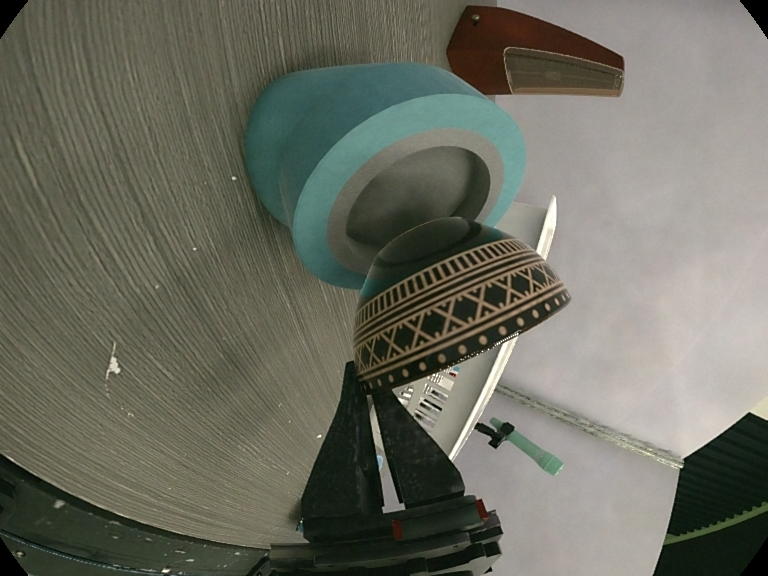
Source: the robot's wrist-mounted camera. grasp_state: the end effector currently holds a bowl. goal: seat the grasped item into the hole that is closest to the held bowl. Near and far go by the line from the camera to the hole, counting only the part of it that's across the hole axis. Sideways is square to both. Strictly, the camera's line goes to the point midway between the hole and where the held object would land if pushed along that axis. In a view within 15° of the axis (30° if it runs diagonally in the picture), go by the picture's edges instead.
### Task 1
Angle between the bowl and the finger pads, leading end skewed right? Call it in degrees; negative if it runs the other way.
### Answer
-11
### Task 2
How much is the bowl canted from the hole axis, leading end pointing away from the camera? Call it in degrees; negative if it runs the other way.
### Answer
-14
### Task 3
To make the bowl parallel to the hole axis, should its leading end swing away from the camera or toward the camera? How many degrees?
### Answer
away, 14 deg
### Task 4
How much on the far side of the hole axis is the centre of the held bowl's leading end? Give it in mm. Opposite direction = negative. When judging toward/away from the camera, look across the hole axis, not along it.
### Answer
+10.0
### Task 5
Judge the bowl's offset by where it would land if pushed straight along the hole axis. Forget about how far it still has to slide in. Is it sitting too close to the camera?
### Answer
No
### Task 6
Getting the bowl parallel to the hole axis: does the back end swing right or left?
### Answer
right
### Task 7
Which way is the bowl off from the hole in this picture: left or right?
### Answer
left
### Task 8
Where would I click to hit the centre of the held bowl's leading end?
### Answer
(420, 243)
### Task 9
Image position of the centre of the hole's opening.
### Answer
(423, 213)
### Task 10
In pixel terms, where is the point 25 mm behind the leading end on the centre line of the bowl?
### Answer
(440, 285)
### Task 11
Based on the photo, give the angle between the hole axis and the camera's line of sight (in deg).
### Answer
54 deg
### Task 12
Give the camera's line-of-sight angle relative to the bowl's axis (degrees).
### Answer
72 deg
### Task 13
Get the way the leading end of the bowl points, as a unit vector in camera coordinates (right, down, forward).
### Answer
[-0.38, -0.90, 0.23]
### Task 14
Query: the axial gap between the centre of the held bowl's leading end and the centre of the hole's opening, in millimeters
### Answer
8.2 mm
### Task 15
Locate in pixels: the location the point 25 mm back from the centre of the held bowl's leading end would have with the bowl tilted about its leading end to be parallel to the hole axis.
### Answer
(442, 280)
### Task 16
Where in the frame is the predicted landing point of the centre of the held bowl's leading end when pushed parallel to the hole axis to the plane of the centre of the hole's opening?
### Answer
(413, 232)
